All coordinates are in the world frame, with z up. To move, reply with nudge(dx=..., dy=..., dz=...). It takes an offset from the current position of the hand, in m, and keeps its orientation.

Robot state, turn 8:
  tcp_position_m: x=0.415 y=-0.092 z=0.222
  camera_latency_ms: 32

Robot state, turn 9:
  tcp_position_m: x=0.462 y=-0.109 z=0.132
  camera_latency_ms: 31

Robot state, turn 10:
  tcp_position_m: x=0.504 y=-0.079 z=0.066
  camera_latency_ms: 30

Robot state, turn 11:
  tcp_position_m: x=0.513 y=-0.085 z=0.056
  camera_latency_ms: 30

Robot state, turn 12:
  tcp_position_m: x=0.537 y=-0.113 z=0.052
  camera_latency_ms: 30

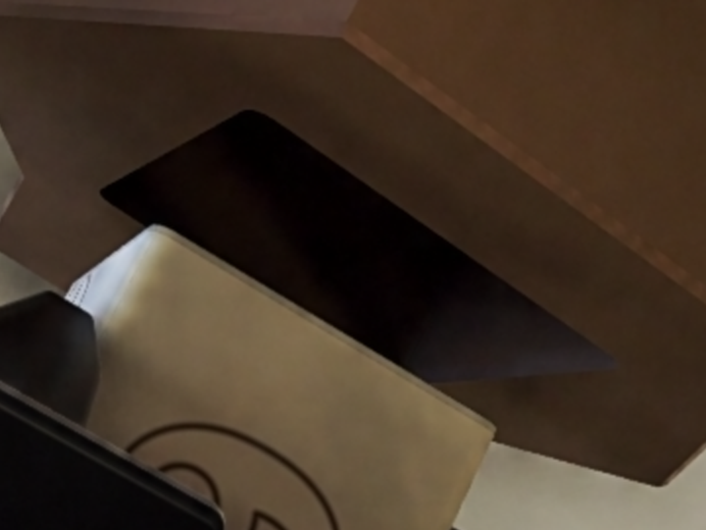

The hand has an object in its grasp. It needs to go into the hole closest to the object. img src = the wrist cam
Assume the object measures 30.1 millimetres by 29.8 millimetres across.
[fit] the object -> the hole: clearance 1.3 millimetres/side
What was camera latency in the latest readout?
30 ms
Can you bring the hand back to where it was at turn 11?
nudge(dx=-0.024, dy=0.028, dz=0.004)
